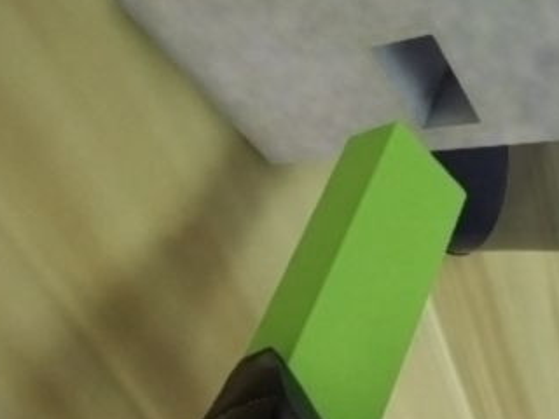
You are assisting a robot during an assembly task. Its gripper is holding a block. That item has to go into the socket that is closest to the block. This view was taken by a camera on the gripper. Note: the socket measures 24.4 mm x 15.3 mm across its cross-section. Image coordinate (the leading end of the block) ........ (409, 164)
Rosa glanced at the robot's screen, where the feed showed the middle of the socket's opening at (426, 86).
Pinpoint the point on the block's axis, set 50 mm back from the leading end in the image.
(314, 385)
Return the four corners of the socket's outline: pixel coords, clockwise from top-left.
(368, 47), (432, 33), (481, 122), (421, 129)
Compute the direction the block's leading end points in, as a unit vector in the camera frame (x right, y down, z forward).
[0.37, -0.86, 0.35]
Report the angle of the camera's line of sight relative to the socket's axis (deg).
51°
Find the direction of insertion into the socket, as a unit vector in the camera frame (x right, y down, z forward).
[0.37, -0.87, 0.33]
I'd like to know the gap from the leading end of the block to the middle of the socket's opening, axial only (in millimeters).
16.7 mm
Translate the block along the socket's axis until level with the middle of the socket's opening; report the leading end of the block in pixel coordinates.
(435, 102)
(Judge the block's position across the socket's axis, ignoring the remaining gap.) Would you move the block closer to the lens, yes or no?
Yes
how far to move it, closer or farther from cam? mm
closer, 3.4 mm
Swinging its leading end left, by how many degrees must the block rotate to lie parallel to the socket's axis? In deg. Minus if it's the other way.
0
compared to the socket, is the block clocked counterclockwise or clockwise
counterclockwise
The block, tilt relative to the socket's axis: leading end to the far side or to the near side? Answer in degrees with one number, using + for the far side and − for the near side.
1
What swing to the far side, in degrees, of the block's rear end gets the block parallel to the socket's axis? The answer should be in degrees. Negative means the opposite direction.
1
